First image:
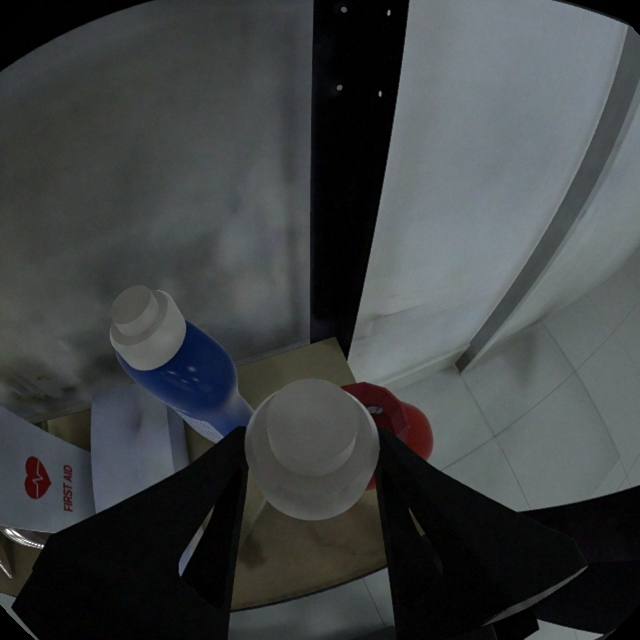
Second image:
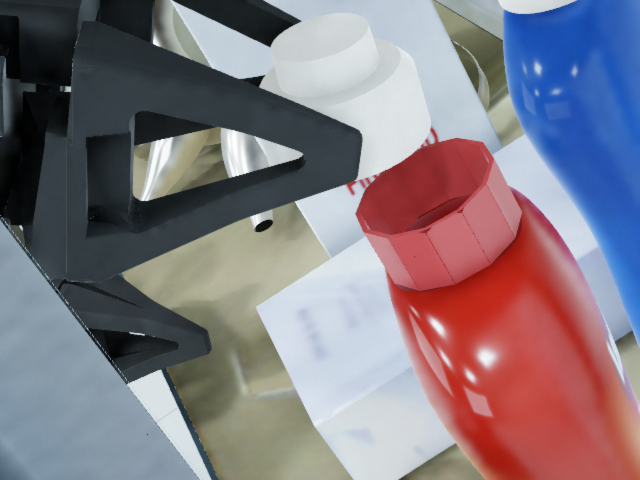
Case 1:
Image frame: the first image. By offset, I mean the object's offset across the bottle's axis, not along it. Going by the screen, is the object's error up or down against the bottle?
The error is down on the screen.
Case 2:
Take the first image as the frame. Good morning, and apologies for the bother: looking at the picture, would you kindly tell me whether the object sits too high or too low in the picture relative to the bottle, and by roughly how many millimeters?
Too low, by 16.6 mm
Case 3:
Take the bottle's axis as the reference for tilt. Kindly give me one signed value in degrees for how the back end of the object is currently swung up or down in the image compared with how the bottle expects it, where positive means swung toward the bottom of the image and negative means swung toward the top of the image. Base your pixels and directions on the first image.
-13°
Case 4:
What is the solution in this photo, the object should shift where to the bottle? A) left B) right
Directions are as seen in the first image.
B
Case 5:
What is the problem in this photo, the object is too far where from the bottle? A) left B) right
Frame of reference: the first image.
A
